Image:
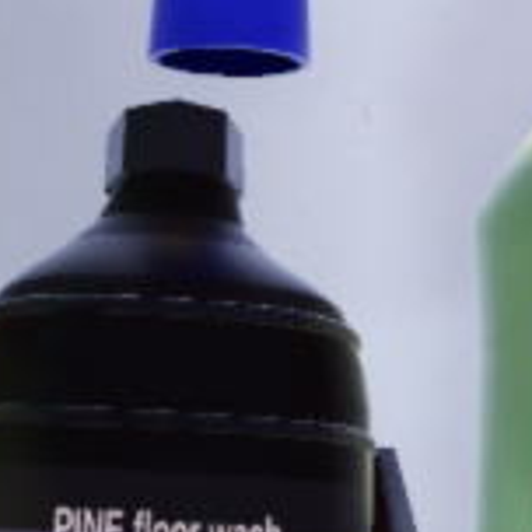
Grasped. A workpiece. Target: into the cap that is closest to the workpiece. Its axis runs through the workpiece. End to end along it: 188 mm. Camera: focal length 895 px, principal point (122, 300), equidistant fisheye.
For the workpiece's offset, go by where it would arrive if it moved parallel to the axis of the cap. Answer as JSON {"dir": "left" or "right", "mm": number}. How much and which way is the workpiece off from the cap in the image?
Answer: {"dir": "left", "mm": 10.1}
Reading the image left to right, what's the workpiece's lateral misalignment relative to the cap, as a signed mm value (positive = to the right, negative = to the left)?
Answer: -10.1 mm
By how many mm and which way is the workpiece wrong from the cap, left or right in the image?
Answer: 10.1 mm left
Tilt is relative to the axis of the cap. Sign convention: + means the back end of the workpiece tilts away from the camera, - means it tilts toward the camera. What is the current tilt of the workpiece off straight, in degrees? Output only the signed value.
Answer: -23
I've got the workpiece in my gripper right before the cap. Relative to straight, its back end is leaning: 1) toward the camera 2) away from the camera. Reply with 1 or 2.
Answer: 1
